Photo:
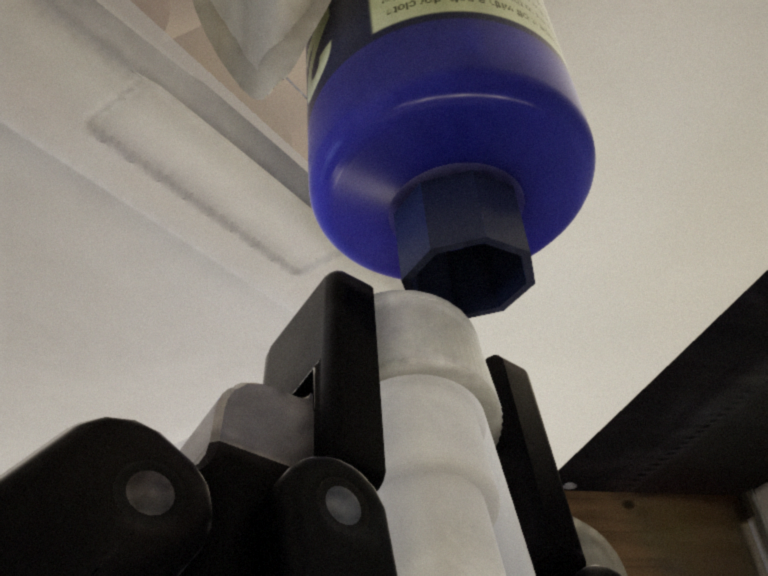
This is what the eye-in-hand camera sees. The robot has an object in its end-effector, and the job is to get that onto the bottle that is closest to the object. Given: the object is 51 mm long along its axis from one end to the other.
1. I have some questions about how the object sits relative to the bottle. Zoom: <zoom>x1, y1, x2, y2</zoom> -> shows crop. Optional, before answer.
<zoom>190, 106, 660, 576</zoom>
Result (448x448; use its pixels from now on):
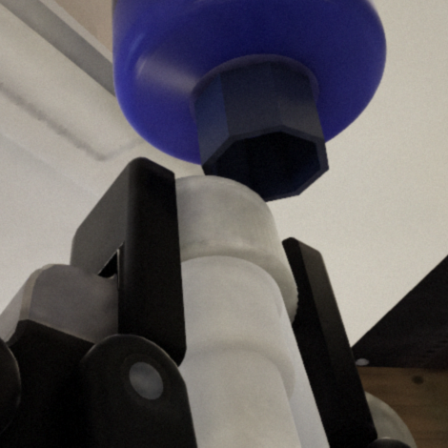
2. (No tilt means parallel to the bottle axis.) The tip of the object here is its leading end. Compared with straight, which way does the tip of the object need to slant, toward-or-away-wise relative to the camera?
Toward the camera
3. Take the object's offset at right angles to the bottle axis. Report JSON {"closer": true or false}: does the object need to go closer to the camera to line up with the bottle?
{"closer": true}
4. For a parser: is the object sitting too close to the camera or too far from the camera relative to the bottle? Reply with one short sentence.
It is too far from the camera.
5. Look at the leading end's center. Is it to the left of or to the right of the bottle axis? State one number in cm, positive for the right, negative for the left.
-1.4
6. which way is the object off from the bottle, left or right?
left
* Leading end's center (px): [196, 243]
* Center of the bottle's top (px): [266, 168]
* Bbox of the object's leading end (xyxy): [114, 174, 276, 304]
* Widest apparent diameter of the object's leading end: 163 px
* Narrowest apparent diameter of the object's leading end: 128 px
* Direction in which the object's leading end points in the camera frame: [-0.10, -0.53, 0.84]
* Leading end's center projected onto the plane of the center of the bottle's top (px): [191, 201]
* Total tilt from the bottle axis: 21°
